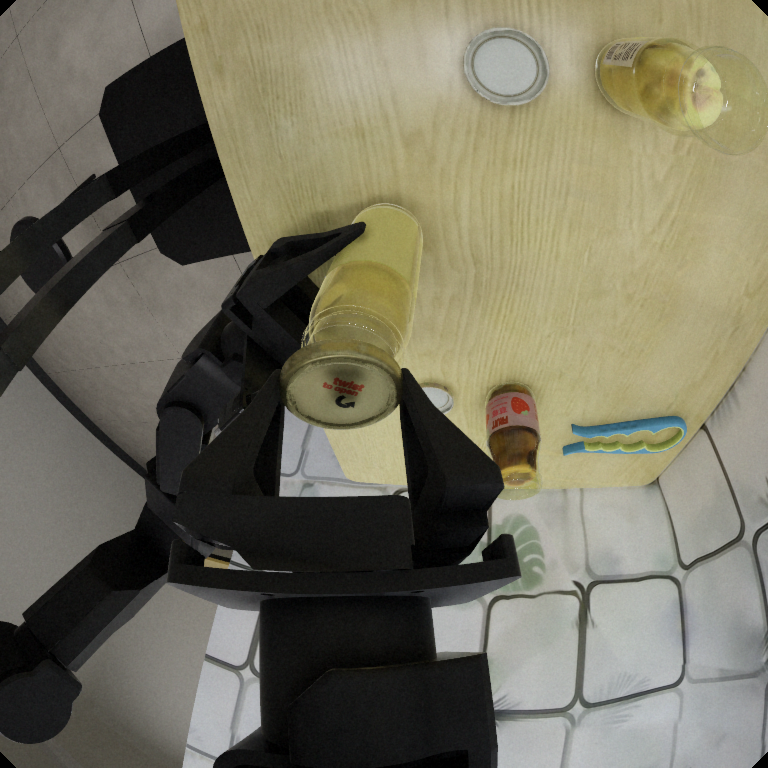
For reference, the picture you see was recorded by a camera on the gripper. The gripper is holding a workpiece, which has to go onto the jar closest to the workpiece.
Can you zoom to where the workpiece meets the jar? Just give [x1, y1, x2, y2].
[250, 240, 480, 470]
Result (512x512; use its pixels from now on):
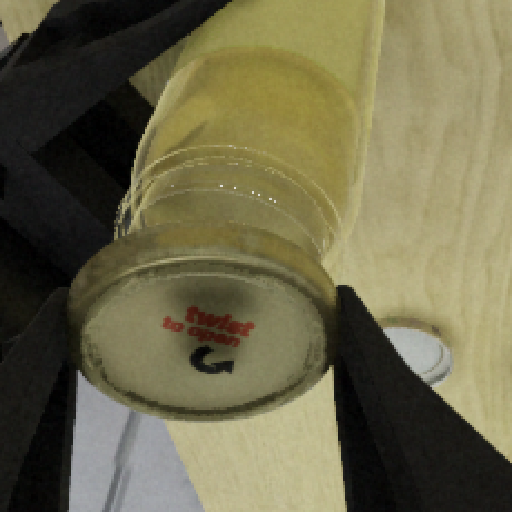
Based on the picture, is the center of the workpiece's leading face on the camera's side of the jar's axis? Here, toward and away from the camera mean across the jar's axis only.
yes
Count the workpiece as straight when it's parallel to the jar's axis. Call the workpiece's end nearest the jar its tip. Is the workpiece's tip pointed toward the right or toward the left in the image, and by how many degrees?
Toward the left, 11.5°
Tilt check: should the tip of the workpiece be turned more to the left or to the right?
right
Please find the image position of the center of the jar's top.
[222, 270]
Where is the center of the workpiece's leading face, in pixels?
[203, 318]
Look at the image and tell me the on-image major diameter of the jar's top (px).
228 px
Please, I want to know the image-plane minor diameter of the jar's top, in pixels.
154 px
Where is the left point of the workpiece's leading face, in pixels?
[66, 301]
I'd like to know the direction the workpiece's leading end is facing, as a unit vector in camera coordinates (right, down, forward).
[-0.07, -0.76, 0.64]
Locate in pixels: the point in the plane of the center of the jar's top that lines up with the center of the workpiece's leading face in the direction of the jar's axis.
[219, 262]
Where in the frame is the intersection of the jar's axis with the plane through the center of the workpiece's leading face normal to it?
[206, 326]
